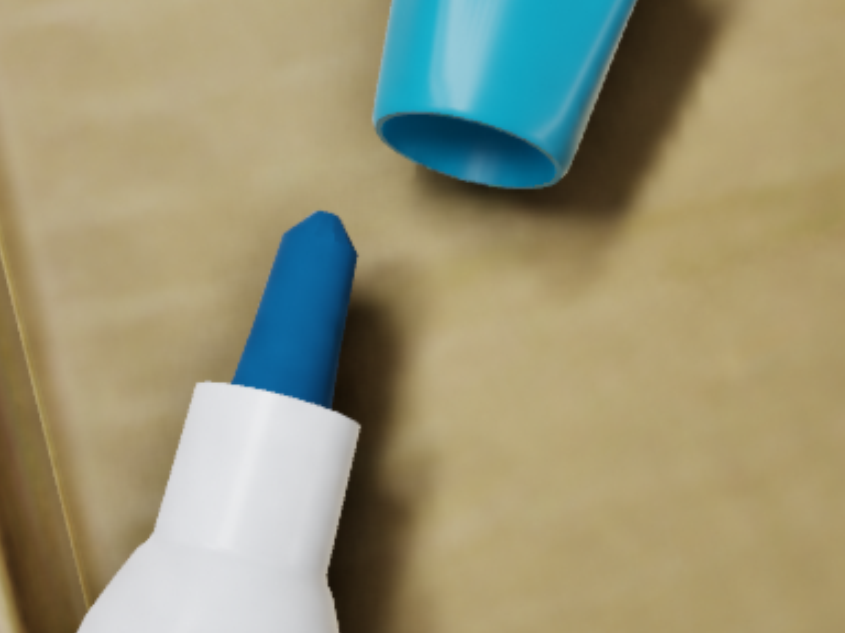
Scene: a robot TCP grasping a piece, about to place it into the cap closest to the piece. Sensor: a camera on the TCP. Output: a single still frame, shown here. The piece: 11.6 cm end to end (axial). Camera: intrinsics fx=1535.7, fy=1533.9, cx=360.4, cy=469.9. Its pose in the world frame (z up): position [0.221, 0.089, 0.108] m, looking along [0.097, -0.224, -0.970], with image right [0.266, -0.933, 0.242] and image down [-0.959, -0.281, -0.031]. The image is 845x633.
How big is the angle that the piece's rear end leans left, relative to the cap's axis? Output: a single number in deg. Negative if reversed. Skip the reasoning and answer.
-1
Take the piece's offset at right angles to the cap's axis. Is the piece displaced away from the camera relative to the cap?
No
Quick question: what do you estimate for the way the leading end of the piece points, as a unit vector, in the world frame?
[1.00, 0.02, -0.02]
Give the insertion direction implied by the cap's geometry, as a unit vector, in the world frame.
[1.00, 0.00, 0.00]
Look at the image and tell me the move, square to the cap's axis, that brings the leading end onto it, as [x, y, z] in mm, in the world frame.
[0.0, -7.2, 0.8]
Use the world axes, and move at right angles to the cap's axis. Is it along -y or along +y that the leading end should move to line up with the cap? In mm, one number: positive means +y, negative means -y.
-7
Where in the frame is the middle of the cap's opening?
[468, 151]
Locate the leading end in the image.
[327, 215]
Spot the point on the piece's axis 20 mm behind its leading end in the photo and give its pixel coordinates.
[244, 537]
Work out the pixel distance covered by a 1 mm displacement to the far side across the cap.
5.2
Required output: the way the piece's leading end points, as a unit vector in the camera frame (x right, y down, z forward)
[0.24, -0.96, 0.11]
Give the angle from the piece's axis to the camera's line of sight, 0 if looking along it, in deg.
75°
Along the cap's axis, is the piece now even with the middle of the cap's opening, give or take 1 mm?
No
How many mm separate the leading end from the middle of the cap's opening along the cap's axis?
6 mm
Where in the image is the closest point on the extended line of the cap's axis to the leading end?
[440, 250]
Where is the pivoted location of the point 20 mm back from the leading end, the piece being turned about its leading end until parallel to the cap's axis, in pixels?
[236, 535]
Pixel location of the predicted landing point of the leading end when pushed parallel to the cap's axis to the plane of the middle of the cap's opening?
[355, 116]
